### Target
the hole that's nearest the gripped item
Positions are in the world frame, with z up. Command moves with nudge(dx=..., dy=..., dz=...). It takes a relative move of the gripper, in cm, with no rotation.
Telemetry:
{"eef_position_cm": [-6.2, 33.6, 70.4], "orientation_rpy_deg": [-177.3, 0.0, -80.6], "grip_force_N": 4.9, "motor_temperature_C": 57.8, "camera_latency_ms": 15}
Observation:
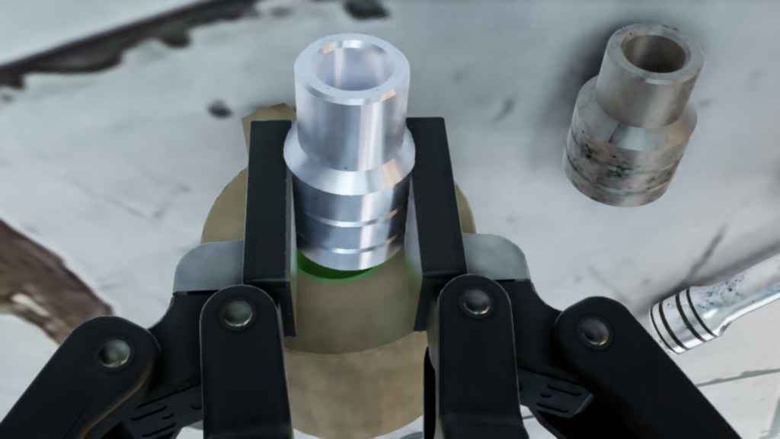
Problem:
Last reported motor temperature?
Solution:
57.8 C
